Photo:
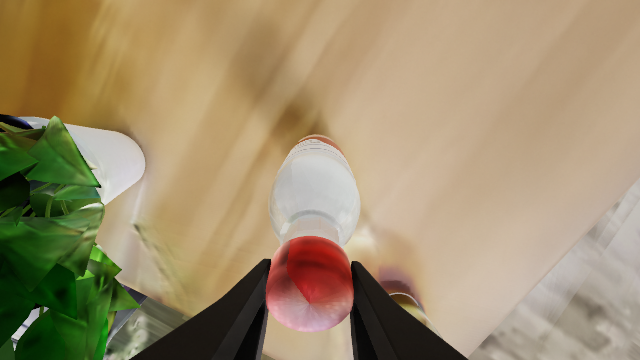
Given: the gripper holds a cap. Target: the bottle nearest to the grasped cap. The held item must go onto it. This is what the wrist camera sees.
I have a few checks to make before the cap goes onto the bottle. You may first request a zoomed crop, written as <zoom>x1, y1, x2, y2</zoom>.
<zoom>250, 200, 380, 330</zoom>
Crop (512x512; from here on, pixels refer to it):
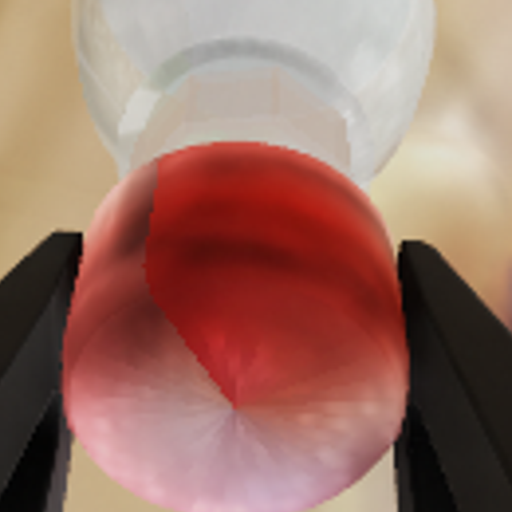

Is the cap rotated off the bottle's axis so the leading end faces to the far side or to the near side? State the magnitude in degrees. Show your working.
Leading end at (240, 271)
10 mm back along its center line: (238, 346)
If it were straight, that would be at (237, 331)
The difference has a component of 16.0 px to the far side
At about 9.24 px/mm, that's 16.0 / 9.24 = 1.7 mm
Its back end leans asin(1.7 / 10) = 10° that way, so its leading end points to the near side
So: near side, 10 degrees

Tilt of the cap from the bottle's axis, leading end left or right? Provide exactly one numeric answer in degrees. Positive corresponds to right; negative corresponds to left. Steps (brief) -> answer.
Leading end at (240, 271)
10 mm back along its center line: (238, 346)
If it were straight, that would be at (237, 331)
The difference has a component of 1.3 px right
At about 10.65 px/mm, that's 1.3 / 10.65 = 0.1 mm
Its back end leans asin(0.1 / 10) = 1° that way, so its leading end points left
So: -1

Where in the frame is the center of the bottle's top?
(240, 222)

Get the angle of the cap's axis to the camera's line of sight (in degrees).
42 degrees

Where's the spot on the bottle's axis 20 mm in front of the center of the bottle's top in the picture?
(235, 333)

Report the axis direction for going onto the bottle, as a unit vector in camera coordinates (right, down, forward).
[0.00, -0.26, 0.97]

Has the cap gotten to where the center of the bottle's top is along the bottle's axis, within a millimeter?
no

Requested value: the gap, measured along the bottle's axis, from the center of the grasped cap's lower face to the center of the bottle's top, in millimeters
10.0 mm

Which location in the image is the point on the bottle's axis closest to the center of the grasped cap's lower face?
(238, 273)
